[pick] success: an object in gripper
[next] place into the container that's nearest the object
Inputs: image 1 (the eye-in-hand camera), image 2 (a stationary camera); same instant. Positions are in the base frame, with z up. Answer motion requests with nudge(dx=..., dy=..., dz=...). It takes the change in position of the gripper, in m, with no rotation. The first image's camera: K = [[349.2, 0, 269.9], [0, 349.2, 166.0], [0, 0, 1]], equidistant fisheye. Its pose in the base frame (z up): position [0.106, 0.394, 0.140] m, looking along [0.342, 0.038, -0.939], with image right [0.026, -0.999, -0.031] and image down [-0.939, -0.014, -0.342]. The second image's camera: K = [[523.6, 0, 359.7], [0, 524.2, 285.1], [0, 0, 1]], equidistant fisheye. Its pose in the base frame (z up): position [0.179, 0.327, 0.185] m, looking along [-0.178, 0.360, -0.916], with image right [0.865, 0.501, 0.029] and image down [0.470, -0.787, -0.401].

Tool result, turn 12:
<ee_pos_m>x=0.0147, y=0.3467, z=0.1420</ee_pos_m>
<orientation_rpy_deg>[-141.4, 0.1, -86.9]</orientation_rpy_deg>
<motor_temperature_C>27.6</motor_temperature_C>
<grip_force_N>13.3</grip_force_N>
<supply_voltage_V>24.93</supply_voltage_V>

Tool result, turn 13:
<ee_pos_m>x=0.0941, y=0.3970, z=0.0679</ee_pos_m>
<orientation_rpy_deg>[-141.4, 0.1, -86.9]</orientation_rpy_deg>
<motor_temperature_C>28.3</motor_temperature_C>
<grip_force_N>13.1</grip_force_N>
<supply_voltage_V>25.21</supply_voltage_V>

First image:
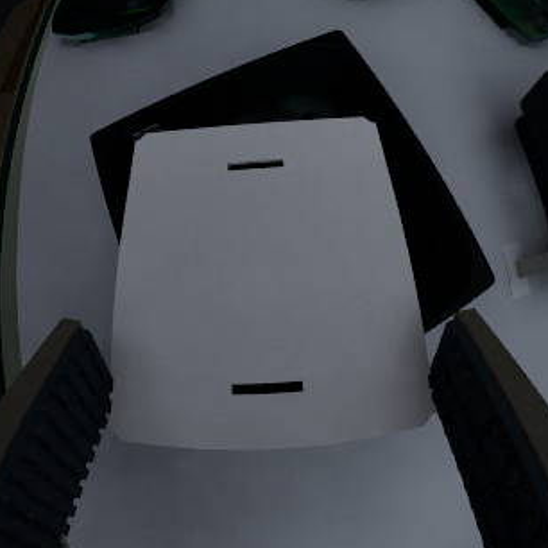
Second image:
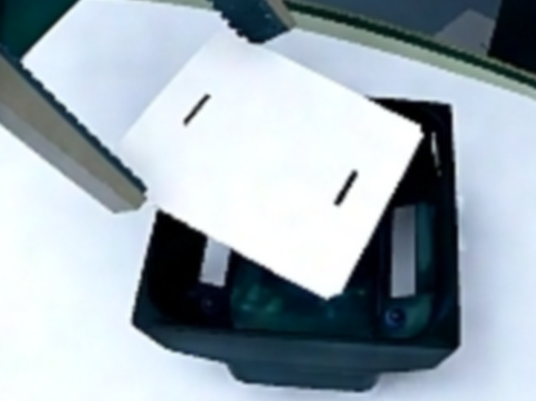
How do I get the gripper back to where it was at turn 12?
nudge(dx=-0.0794, dy=-0.0503, dz=0.0741)
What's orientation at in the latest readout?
[-141.4, 0.1, -86.9]
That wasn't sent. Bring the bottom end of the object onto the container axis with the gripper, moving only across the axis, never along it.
nudge(dx=0.0152, dy=-0.0047, dz=0.0000)
